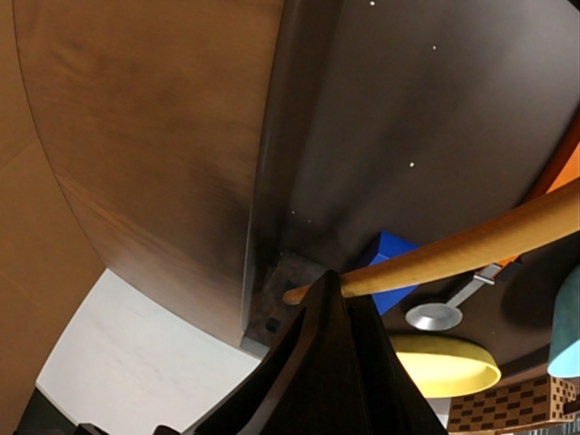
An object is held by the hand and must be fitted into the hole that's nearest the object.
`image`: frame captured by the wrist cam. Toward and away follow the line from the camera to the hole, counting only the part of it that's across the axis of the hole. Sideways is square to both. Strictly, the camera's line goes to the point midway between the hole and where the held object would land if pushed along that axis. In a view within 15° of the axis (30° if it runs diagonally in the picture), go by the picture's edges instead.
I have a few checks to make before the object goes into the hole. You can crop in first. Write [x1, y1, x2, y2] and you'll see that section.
[250, 250, 350, 350]
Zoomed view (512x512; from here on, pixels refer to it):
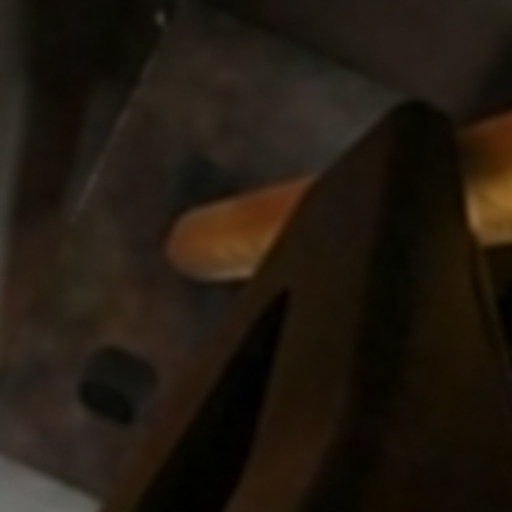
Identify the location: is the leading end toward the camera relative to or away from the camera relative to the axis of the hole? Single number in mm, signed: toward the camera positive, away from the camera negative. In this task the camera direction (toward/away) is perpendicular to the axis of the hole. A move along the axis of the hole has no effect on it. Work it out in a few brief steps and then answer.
Leading end at [196, 246], hole at [203, 191]
Gap along the axis ≈ 2.2 mm
Pushed straight in, it lands at [192, 253]
Its miss has a component of 59.5 px toward the camera
Scale that way ≈ 7.91 px/mm
Offset = 59.5 / 7.91 = 7.5 mm
=> 7.5
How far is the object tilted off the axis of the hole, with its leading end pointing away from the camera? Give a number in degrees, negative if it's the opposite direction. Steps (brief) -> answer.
Leading end at [196, 246]
10 mm back along its center line: [224, 240]
If it were straight, that would be at [218, 212]
The difference has a component of 19.6 px toward the camera
At about 8.62 px/mm, that's 19.6 / 8.62 = 2.3 mm
Its back end leans asin(2.3 / 10) = 13° that way, so its leading end points away from the camera
=> 13
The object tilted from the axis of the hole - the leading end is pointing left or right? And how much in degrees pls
left, 12°
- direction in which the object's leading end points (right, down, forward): [-0.29, 0.35, 0.89]
